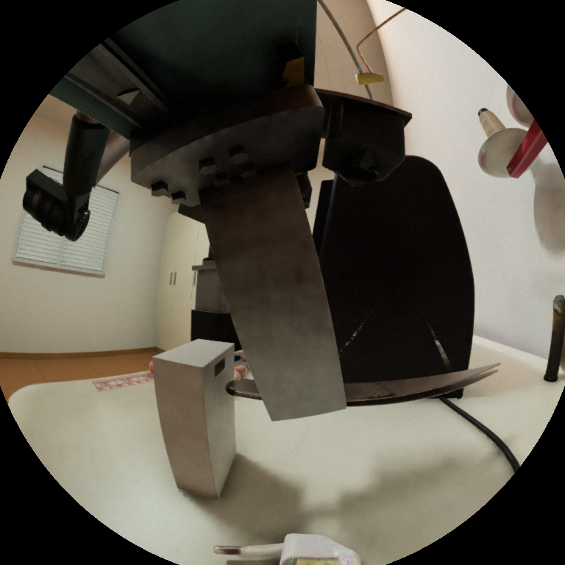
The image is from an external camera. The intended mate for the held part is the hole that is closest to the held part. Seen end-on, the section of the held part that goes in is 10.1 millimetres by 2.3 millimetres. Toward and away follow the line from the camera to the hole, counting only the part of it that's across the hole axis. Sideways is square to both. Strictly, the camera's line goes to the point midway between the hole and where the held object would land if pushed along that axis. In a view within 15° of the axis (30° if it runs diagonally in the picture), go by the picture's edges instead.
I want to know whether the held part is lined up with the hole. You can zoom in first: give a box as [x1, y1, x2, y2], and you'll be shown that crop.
[190, 340, 290, 440]
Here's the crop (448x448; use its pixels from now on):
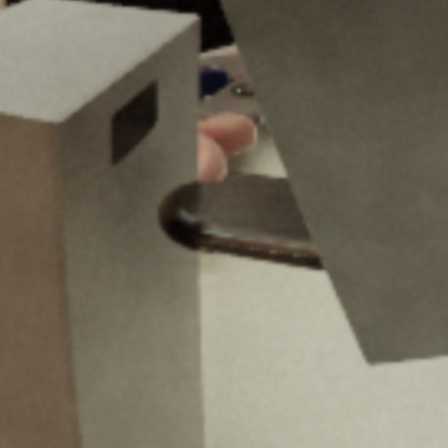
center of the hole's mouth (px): [135, 121]
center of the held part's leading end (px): [160, 203]
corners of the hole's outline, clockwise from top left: [110, 117], [157, 77], [157, 124], [111, 171]
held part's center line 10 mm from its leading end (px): [279, 220]
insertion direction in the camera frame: [-1.00, -0.05, 0.04]
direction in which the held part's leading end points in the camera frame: [-1.00, -0.07, 0.04]
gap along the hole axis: 3 mm
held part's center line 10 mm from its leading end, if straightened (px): [279, 218]
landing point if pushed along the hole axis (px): [131, 198]
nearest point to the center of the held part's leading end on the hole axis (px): [164, 125]
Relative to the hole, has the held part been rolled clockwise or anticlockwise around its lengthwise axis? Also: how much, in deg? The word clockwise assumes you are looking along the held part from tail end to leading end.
anticlockwise, 12 degrees
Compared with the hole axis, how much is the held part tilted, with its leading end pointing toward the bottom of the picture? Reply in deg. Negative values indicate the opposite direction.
-1
